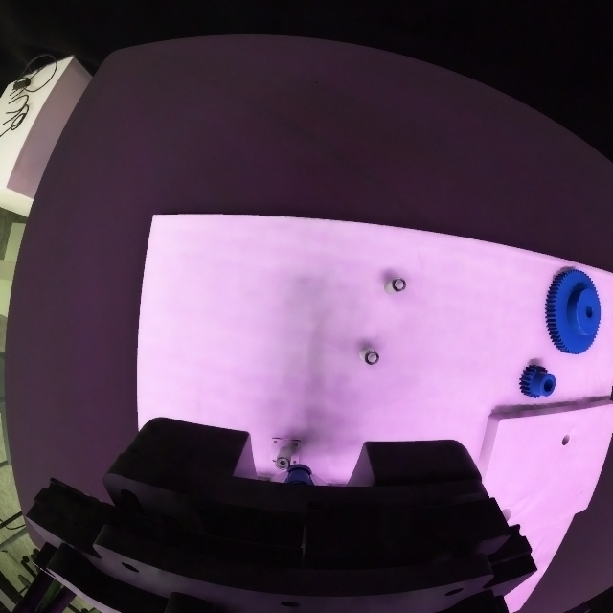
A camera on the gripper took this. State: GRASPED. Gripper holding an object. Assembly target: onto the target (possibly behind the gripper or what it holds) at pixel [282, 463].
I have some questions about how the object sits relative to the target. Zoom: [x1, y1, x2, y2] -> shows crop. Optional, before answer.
[240, 420, 340, 520]
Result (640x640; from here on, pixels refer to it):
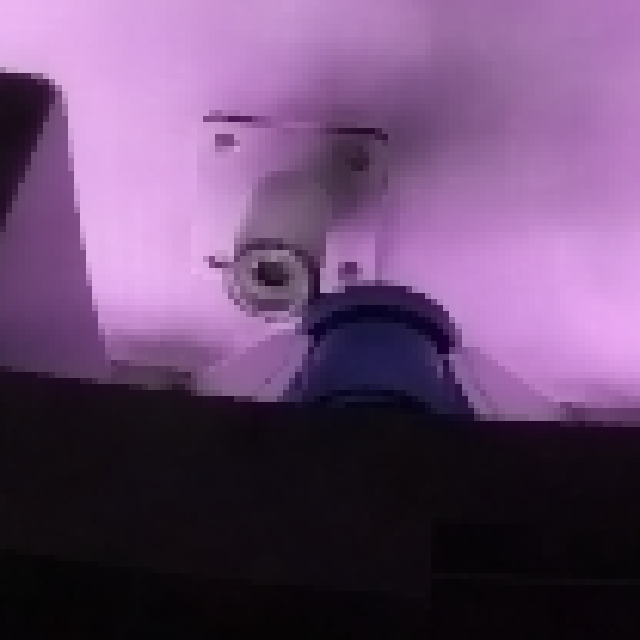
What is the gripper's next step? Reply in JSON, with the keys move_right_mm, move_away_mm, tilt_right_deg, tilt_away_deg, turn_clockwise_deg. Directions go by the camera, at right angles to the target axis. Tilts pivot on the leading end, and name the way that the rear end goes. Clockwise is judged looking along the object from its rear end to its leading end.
{"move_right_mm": -9.9, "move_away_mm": -2.8, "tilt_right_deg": -1, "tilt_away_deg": -8, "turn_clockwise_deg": 0}
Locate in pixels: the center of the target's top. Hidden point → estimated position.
(271,282)
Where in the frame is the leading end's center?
(378,343)
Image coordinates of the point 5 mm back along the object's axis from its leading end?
(376,377)
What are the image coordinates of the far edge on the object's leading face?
(367,403)
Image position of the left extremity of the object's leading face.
(295,331)
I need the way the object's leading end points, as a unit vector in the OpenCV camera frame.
[0.02, -0.10, 1.00]
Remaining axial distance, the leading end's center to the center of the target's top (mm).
3 mm
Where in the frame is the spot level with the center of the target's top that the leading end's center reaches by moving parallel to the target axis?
(380,327)
